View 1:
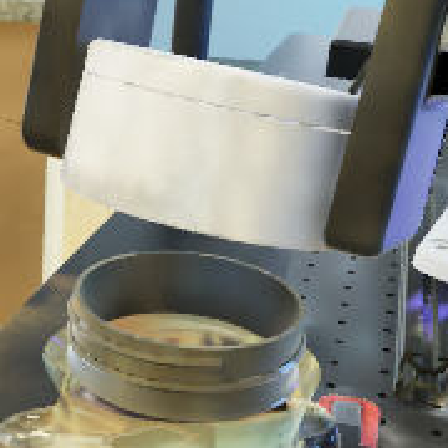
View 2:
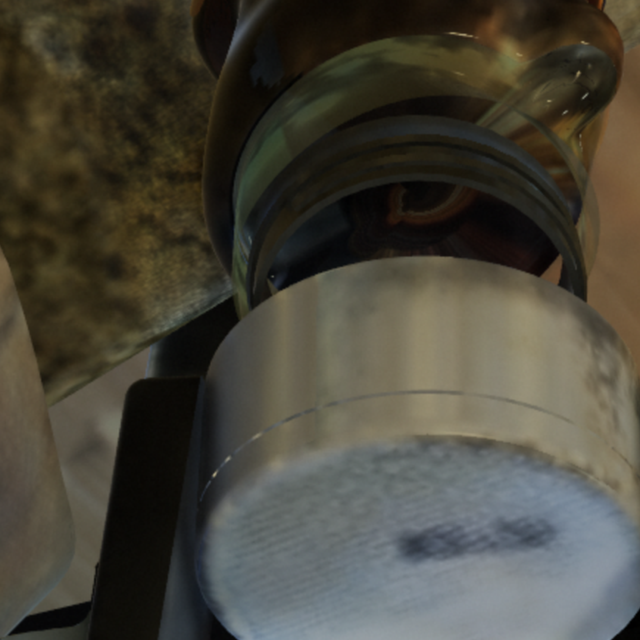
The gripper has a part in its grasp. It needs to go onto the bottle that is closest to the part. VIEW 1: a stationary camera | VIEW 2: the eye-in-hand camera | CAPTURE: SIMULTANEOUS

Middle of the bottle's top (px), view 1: [189, 295]
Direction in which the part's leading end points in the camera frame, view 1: [-0.21, 0.94, 0.28]

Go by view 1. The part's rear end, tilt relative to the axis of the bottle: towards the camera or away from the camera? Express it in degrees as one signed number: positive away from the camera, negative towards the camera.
11

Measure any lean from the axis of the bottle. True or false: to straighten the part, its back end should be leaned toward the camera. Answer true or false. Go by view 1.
true
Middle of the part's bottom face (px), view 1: [204, 208]
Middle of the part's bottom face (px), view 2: [421, 408]

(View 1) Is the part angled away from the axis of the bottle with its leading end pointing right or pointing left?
Left

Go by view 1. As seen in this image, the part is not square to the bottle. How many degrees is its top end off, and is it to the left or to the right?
7 degrees, to the right
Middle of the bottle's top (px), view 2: [417, 317]
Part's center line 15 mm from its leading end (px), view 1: [230, 99]
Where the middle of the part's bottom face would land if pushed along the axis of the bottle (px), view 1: [195, 291]
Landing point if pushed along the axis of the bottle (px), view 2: [416, 330]
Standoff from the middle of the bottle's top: 12.7 mm
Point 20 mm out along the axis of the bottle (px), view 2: [424, 444]

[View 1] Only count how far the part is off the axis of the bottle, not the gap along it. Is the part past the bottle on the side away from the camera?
Yes
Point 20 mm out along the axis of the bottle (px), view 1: [204, 159]
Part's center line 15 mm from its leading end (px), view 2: [423, 541]

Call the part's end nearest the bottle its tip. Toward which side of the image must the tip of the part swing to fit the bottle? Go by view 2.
Left

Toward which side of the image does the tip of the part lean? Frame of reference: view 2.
Right
